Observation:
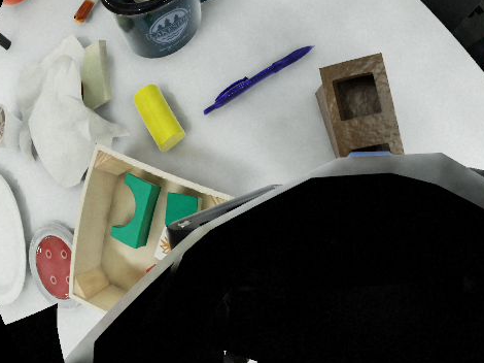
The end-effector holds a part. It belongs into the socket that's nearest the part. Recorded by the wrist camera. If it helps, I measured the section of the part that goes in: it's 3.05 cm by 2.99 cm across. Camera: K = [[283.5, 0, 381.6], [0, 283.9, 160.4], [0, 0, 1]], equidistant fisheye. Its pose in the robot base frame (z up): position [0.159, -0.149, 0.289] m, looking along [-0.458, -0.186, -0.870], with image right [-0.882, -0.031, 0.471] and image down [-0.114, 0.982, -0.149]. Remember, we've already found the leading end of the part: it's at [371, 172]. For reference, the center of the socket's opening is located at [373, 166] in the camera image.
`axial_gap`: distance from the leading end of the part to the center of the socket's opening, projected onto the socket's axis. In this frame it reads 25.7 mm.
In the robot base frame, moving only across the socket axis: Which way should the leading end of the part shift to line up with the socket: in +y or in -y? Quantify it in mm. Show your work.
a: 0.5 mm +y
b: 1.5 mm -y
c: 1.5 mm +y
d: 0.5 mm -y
Move right ≈ -0.5 mm, along [-0.86, -0.01, 0.51]
Move down in the image ≈ 1.6 mm, along [-0.20, 0.93, -0.32]
y: -0.5 × -0.01 + 1.6 × 0.93 = 1.5 mm
Answer: c
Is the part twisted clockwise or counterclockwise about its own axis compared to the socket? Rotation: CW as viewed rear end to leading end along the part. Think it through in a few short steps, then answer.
Across its leading end, its midline runs from [350, 172] to [391, 171]
Matched to the socket, that would run from [351, 176] to [390, 167]
So it's rolled about 10° clockwise
Answer: clockwise
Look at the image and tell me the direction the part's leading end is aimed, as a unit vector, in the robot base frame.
[-0.41, -0.29, -0.86]
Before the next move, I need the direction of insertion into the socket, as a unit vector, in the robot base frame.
[-0.47, -0.38, -0.80]
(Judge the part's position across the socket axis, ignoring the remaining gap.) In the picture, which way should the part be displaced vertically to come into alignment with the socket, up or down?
Down
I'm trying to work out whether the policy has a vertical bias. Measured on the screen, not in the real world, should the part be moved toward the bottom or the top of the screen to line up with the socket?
Bottom
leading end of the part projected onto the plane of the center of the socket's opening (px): [373, 164]
